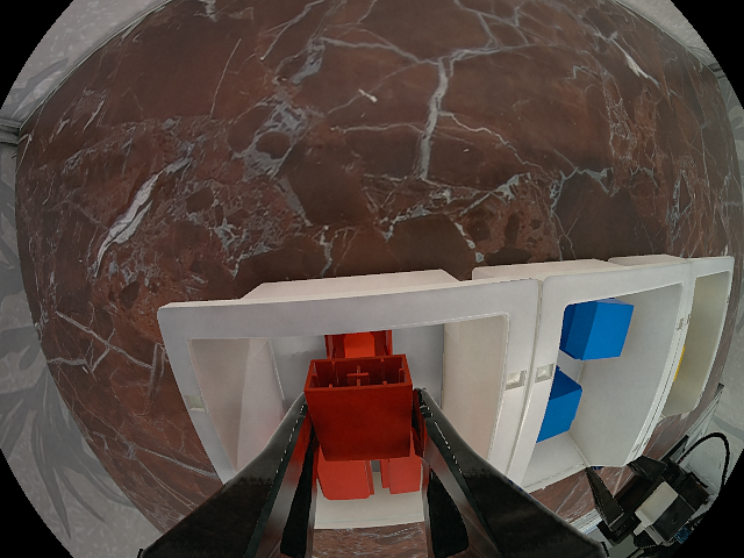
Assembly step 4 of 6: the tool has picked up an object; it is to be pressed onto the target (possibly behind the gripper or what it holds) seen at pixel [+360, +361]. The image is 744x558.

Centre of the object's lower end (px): (362, 397)

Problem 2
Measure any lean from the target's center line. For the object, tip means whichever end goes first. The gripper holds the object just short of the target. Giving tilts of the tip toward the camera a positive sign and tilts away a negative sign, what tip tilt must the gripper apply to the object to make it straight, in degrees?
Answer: -10°

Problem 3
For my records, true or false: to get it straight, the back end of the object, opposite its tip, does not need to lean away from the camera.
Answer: True
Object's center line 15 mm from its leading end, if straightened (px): (363, 423)
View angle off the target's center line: 27°
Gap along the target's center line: 3.49 cm
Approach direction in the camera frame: [-0.06, -0.18, 0.98]

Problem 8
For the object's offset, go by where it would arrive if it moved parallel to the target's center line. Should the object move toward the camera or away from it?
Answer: away
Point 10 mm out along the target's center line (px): (360, 371)

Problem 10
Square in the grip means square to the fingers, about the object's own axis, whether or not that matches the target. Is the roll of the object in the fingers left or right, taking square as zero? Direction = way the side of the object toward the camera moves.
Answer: Left
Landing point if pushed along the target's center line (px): (360, 357)
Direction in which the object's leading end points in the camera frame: [-0.04, -0.35, 0.94]

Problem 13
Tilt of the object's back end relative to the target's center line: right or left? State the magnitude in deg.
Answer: Left, 1°
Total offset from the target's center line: 0.27 cm
